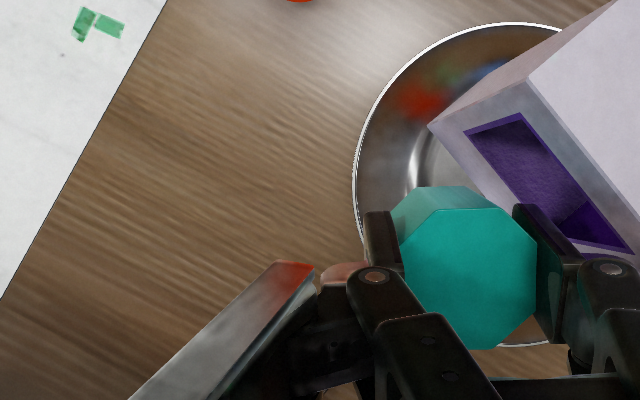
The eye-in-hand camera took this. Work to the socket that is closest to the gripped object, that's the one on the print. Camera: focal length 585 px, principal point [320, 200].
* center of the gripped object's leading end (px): [500, 213]
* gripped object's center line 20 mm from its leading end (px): [449, 262]
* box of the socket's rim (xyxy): [467, 119, 626, 248]
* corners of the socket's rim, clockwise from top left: [467, 135], [521, 119], [626, 248], [548, 234]
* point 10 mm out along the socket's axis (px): [510, 207]
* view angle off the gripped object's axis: 87°
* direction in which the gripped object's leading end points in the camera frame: [0.69, -0.71, -0.13]
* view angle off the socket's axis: 73°
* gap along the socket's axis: 13.1 mm
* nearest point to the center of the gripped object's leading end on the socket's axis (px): [501, 214]
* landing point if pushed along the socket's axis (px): [535, 183]
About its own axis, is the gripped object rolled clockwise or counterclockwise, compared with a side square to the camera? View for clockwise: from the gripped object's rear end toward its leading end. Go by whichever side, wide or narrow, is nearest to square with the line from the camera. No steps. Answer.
clockwise
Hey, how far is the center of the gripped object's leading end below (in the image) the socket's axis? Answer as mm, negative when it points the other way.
-0.5
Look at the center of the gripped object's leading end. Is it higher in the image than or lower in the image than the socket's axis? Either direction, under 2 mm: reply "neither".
neither
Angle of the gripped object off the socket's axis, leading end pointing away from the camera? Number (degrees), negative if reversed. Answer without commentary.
-10
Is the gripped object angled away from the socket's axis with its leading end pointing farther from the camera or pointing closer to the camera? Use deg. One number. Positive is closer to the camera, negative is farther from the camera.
10
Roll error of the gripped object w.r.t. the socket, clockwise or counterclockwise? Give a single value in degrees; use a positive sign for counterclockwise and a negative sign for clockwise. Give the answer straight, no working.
-3
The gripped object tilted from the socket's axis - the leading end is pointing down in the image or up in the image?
up
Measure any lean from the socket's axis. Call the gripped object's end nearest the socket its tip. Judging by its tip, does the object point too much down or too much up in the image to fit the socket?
up
